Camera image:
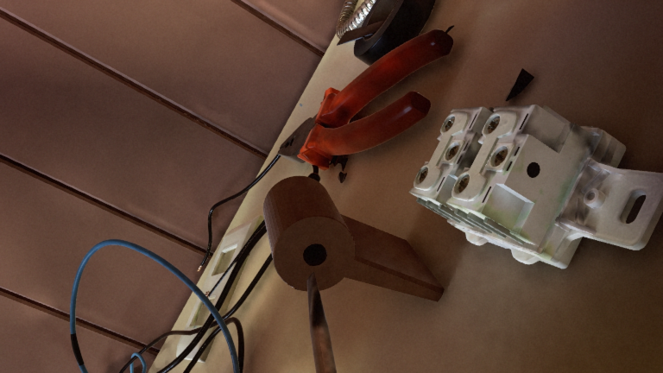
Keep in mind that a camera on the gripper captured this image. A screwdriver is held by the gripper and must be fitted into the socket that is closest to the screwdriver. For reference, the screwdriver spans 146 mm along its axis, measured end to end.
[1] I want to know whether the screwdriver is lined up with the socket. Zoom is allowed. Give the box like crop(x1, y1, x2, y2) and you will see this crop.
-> crop(190, 143, 420, 373)
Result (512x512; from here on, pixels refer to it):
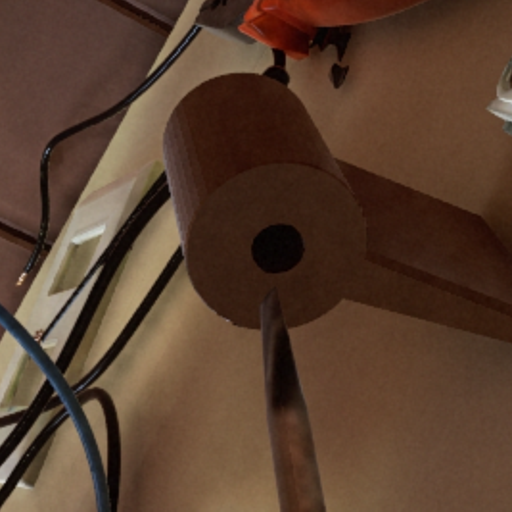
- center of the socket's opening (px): [278, 248]
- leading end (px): [267, 297]
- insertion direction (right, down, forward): [-0.19, -0.31, 0.93]
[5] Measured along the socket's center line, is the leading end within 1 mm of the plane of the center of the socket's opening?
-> no
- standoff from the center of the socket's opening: 2.4 cm
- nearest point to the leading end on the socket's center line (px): [308, 329]
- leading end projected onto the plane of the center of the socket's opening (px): [241, 219]
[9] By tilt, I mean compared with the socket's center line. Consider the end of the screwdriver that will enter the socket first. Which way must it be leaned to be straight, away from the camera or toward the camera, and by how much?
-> Away from the camera, 15°
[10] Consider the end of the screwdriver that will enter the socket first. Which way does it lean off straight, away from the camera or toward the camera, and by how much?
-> Toward the camera, 15°
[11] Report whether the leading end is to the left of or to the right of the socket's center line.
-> left
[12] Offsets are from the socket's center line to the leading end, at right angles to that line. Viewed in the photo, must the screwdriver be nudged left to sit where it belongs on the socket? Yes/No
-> No
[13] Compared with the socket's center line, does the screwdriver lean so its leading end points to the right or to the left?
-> right
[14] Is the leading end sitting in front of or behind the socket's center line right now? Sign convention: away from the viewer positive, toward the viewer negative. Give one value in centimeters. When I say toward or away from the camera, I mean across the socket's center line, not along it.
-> -0.6
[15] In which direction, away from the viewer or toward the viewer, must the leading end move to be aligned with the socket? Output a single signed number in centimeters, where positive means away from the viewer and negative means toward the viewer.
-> 0.6
